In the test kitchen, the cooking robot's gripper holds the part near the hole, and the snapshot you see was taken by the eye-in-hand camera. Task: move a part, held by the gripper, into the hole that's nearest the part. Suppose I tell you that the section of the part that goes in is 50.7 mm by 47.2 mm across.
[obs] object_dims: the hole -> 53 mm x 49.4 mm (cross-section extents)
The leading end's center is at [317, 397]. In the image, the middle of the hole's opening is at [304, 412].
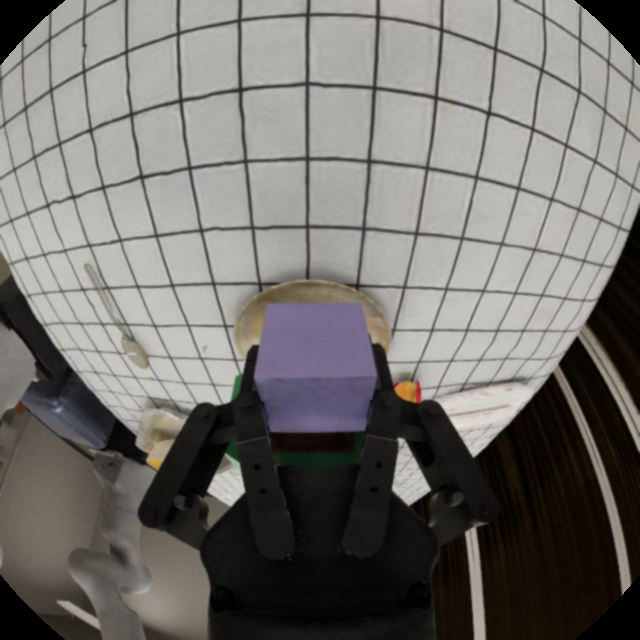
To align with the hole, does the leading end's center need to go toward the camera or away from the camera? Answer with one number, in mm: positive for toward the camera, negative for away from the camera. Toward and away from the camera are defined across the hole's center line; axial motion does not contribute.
1.8
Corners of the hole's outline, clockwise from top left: [265, 379], [344, 379], [350, 448], [257, 448]
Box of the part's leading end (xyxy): [269, 365, 365, 433]
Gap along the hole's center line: 14.3 mm
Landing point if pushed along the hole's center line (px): [317, 409]
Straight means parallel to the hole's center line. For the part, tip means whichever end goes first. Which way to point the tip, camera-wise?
Away from the camera.
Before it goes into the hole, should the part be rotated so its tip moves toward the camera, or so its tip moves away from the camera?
It should be rotated so its tip moves away from the camera.
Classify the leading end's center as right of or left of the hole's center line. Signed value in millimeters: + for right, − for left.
8.0
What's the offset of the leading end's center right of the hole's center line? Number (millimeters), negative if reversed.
8.0
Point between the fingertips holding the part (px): [316, 352]
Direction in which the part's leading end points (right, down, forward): [-0.01, 0.76, 0.65]
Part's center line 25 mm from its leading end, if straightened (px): [317, 370]
